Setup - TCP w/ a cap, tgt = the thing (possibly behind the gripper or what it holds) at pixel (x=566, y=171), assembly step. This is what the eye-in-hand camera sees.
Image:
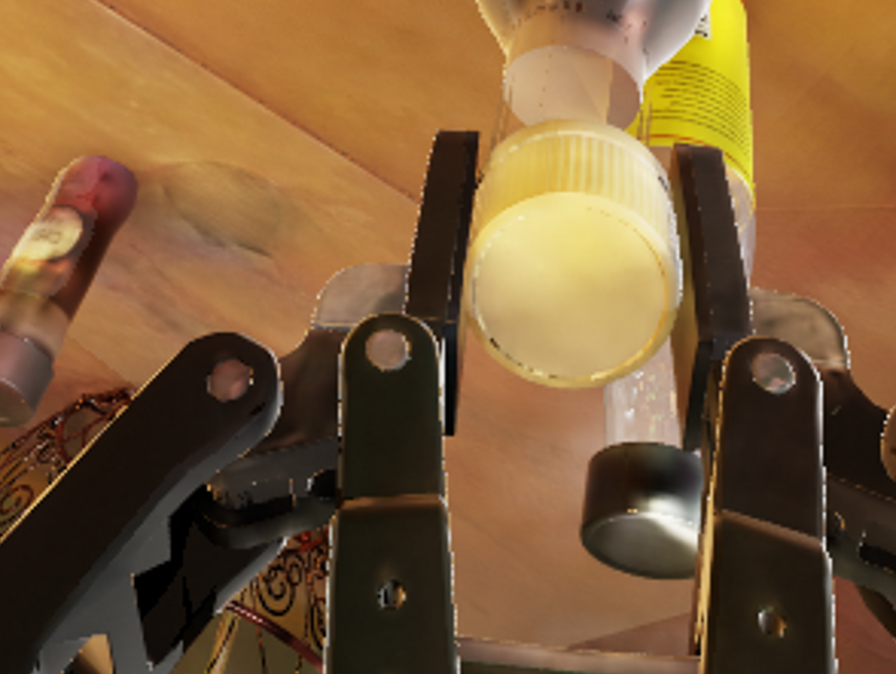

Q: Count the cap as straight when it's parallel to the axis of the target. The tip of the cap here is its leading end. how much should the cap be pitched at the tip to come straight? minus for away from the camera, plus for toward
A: +21°
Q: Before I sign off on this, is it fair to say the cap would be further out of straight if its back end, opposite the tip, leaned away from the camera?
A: No
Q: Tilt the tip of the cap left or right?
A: Right
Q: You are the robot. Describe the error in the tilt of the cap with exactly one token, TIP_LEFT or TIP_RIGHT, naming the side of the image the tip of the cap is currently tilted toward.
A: TIP_LEFT
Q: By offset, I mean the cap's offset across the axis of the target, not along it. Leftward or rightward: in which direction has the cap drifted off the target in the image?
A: Rightward
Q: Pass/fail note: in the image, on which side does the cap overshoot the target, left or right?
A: Right
